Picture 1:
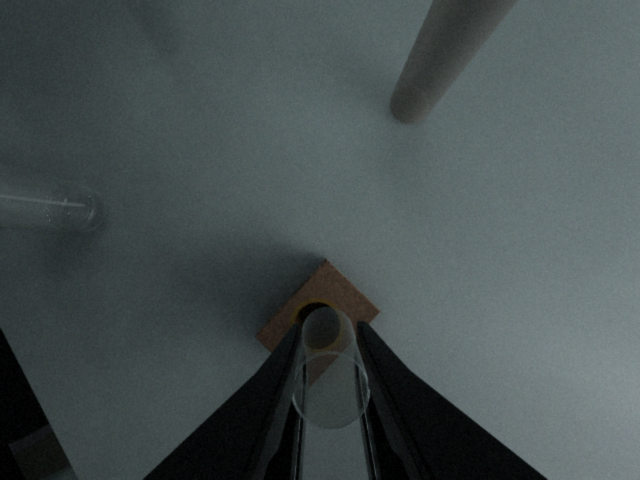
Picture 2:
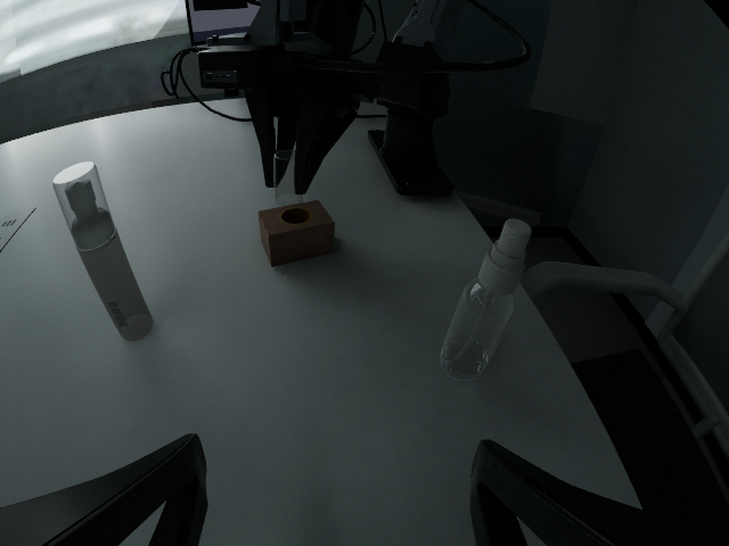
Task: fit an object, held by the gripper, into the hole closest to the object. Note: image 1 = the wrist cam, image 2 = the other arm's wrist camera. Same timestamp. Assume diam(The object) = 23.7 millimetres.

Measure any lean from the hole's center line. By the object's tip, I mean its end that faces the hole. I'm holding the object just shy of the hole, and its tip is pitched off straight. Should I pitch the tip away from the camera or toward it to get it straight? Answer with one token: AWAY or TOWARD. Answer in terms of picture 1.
AWAY

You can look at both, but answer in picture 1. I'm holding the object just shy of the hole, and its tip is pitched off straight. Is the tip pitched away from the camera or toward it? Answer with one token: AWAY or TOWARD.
TOWARD

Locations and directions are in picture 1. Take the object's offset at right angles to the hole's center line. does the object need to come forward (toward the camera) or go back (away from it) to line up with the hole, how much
back, 1.9 mm

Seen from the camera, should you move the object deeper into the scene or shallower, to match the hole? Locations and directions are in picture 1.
Deeper

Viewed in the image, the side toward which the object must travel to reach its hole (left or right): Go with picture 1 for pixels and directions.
Left

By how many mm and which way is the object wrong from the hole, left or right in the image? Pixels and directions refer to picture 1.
5.2 mm right

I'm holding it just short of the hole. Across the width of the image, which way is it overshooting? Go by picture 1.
To the right.
